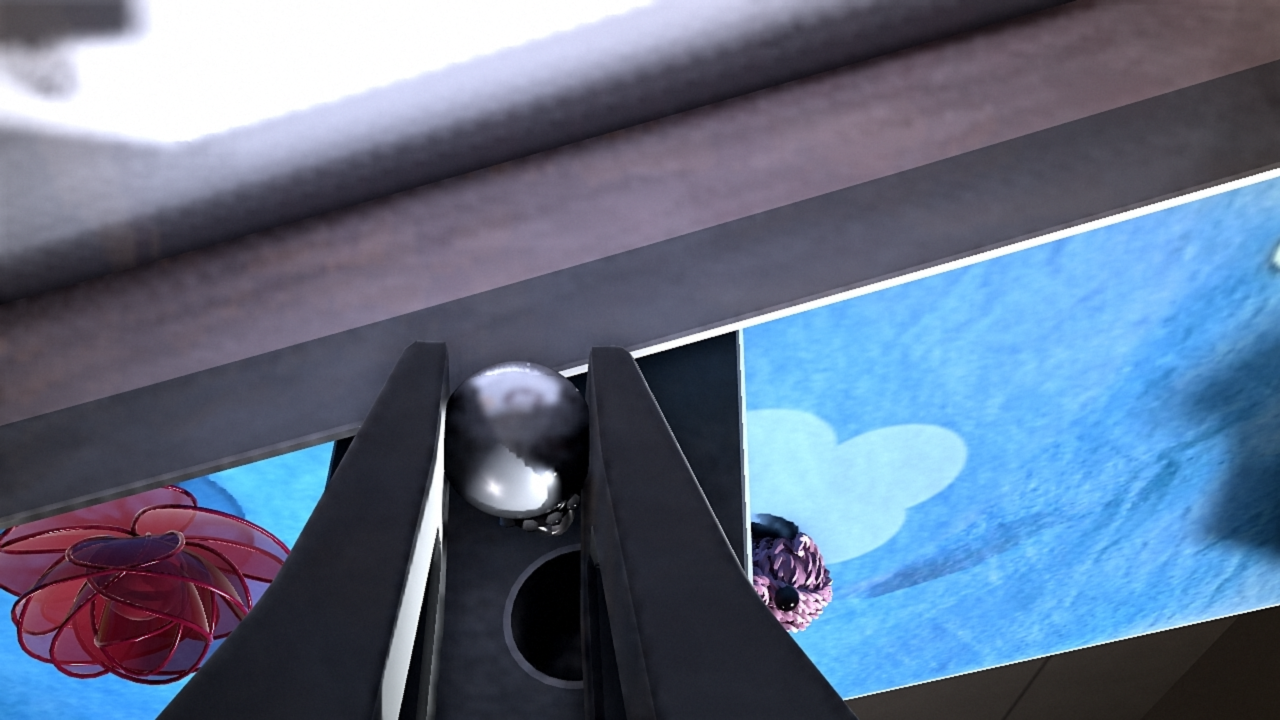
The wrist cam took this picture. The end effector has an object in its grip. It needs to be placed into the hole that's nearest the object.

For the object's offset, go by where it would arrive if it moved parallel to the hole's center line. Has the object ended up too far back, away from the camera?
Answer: Yes
